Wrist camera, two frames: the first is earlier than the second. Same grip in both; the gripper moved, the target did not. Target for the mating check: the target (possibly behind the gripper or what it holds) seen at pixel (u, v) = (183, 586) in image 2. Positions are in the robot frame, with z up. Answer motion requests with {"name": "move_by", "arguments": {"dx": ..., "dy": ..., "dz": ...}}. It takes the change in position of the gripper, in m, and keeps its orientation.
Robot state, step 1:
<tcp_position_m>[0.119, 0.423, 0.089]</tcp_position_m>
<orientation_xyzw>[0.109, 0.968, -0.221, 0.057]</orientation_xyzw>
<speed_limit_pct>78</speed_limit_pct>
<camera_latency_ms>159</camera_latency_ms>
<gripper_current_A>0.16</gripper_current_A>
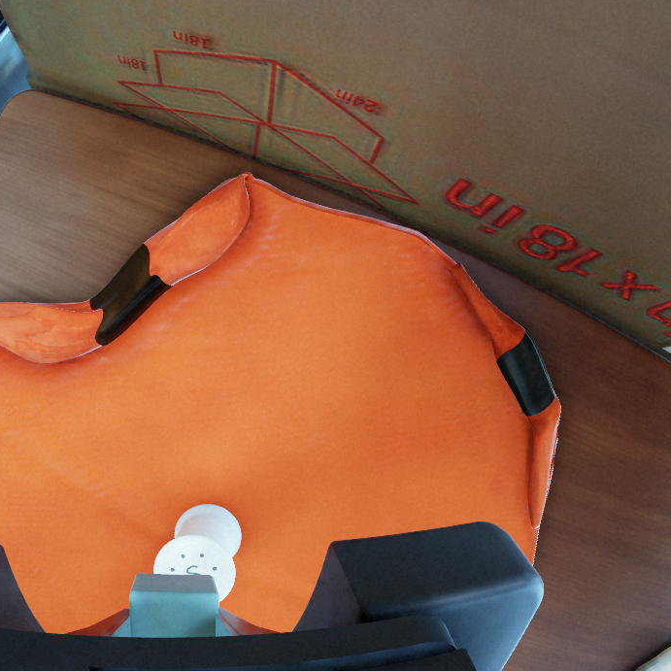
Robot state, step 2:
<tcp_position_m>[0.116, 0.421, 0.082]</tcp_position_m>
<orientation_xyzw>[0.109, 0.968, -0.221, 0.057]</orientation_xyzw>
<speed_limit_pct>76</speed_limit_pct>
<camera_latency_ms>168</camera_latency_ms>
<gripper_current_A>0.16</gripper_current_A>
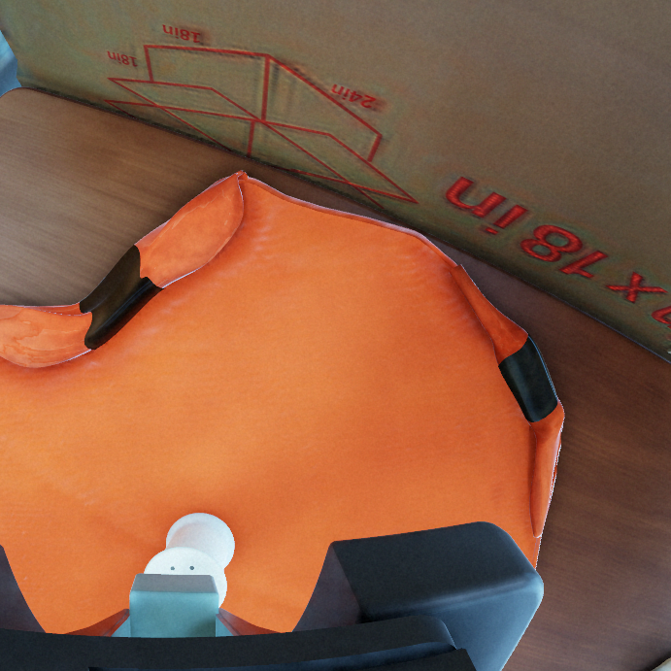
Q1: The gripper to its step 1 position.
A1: {"name": "move_by", "arguments": {"dx": 0.003, "dy": 0.002, "dz": 0.007}}
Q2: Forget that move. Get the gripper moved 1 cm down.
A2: {"name": "move_by", "arguments": {"dx": 0.000, "dy": 0.000, "dz": -0.010}}
